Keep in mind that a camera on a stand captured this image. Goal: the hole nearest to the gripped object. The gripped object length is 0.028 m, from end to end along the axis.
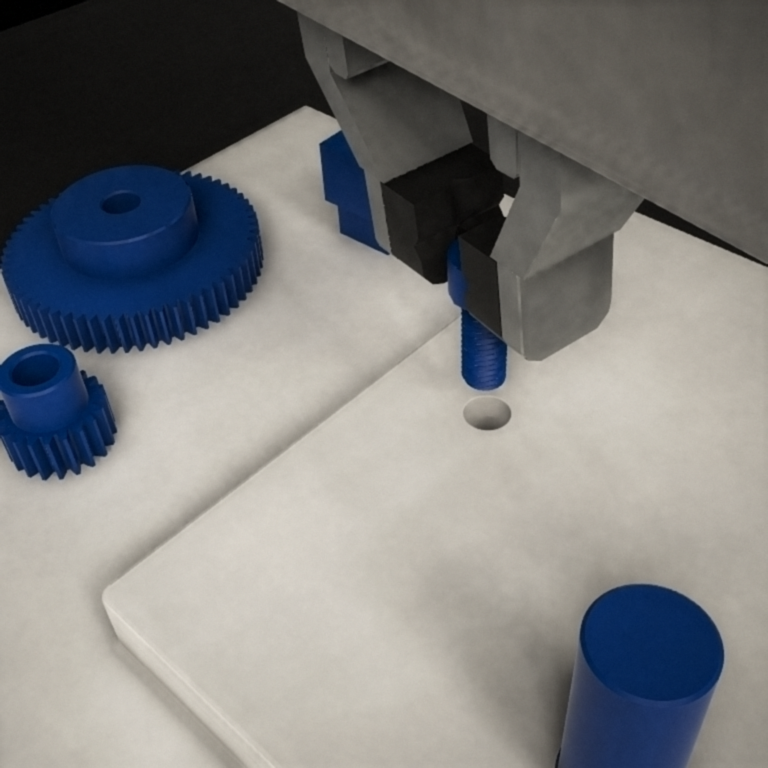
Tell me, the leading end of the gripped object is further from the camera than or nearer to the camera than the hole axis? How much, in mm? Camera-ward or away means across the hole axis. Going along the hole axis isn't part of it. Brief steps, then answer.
Leading end at (483, 375), hole at (487, 412)
Gap along the axis ≈ 11.3 mm
Pushed straight in, it lands at (482, 418)
Its miss has a component of 6.1 px nearer to the camera
Scale that way ≈ 3.75 px/mm
Offset = 6.1 / 3.75 = 1.6 mm
So: Nearer, 1.6 mm
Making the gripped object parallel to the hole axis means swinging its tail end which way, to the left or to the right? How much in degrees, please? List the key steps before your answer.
Leading end at (483, 375)
10 mm back along its center line: (484, 335)
If it were straight, that would be at (484, 334)
The difference has a component of 0.4 px to the left
At about 5.71 px/mm, that's 0.4 / 5.71 = 0.1 mm
Its tail end leans asin(0.1 / 10) = 1° that way, so its leading end points to the right
So: Right, 1°
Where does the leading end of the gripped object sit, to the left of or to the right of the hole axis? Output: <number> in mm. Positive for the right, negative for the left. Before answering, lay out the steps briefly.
Leading end at (483, 375), hole at (487, 412)
Gap along the axis ≈ 11.3 mm
Pushed straight in, it lands at (482, 418)
Its miss has a component of 4.6 px to the left
Scale that way ≈ 5.25 px/mm
Offset = 4.6 / 5.25 = 0.9 mm
So: -0.9
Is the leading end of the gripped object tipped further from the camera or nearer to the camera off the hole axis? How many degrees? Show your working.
Leading end at (483, 375)
10 mm back along its center line: (484, 335)
If it were straight, that would be at (484, 334)
The difference has a component of 0.9 px nearer to the camera
At about 3.75 px/mm, that's 0.9 / 3.75 = 0.2 mm
Its tail end leans asin(0.2 / 10) = 1° that way, so its leading end points further from the camera
So: Further, 1°
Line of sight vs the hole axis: 44°
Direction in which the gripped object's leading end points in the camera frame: [0.06, 0.70, 0.71]
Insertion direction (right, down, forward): [0.05, 0.72, 0.69]
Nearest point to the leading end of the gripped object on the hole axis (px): (488, 369)
